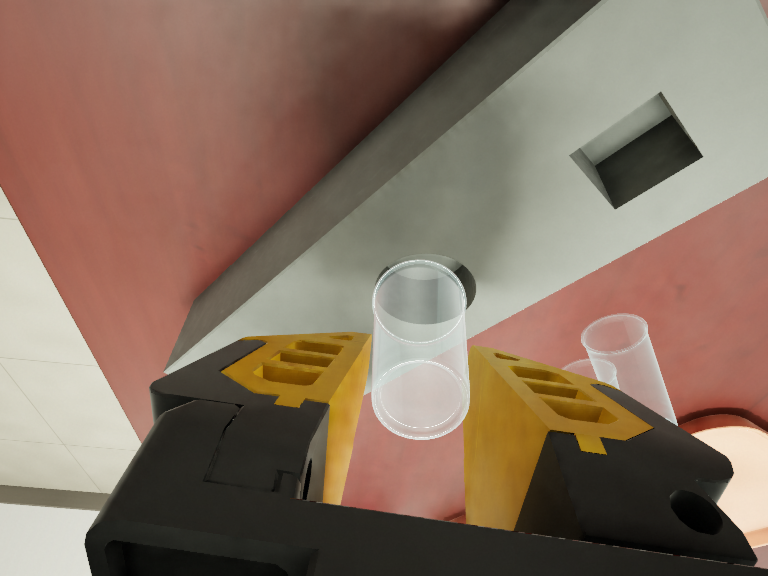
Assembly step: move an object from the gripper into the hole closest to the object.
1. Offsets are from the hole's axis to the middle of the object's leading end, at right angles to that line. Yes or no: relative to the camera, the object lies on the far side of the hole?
No
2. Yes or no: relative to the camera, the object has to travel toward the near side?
No
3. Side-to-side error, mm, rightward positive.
-2.1 mm
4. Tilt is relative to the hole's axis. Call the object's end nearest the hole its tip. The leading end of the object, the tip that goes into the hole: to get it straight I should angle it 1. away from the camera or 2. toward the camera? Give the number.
2
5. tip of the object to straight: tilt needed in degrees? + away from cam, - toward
-22.3°
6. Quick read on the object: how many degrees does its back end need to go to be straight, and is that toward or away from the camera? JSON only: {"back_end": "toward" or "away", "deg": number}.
{"back_end": "away", "deg": 22.3}
